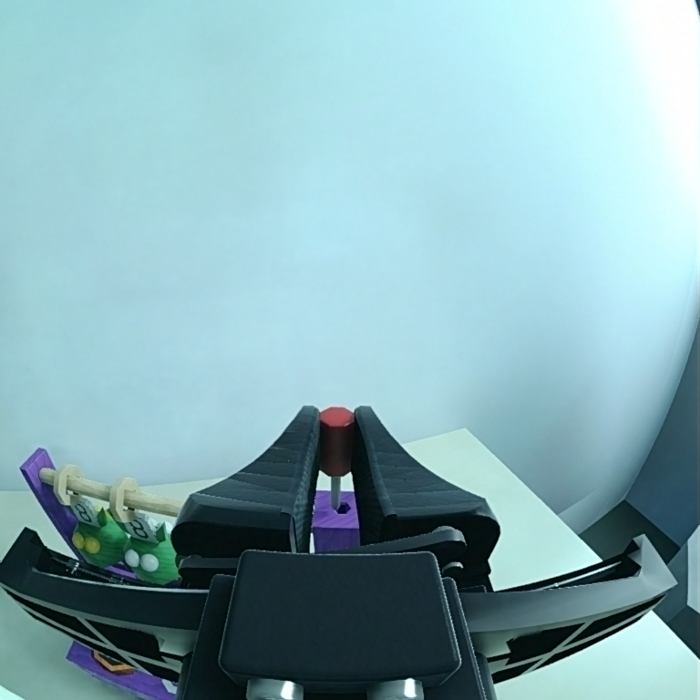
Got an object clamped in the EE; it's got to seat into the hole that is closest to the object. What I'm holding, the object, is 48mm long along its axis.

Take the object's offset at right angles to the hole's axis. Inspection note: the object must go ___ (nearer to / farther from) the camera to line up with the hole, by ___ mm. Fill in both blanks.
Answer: Farther from, 2.8 mm
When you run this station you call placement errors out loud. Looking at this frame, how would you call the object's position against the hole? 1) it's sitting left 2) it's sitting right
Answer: 1
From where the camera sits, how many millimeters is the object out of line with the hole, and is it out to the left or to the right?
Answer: 2.7 mm, to the left
